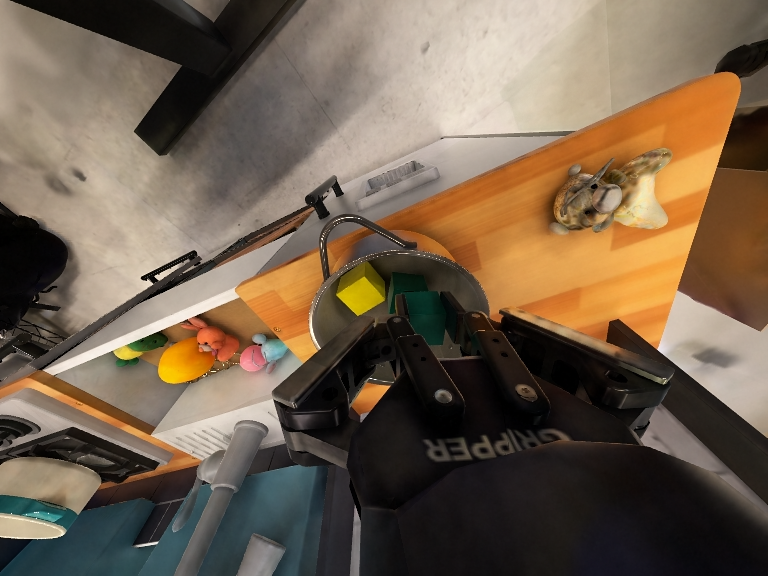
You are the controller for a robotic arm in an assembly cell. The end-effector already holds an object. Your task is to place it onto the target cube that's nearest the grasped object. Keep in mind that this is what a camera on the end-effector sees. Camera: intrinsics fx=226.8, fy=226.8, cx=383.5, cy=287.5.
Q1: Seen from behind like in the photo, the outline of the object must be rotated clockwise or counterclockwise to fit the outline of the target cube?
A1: clockwise

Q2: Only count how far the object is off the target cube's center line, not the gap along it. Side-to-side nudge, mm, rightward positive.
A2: -7 mm

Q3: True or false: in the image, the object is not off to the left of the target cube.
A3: True

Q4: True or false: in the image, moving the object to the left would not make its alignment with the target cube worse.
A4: True
